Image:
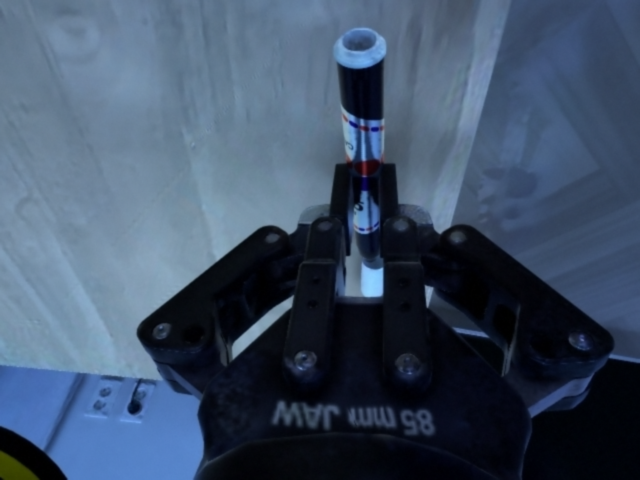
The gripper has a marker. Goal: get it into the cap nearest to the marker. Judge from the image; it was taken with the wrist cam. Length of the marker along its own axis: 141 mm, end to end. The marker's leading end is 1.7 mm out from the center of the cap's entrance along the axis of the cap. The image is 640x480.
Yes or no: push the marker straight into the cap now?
No. Tilt the marker's rear end 3° right and 14° to the far side, pivoting on its leading end. Move the marker 0.0024 m right and 0.0028 m to the far side. Then slide it straight in.
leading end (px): [370, 261]
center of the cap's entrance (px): [374, 260]
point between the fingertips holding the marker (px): [366, 182]
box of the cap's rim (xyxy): [362, 251, 386, 269]
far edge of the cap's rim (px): [375, 251]
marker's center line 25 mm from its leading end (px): [369, 238]
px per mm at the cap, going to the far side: 1.3
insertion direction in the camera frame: [0.03, 0.71, 0.71]
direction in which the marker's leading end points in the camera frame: [0.12, 0.52, 0.85]
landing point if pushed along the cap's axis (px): [370, 263]
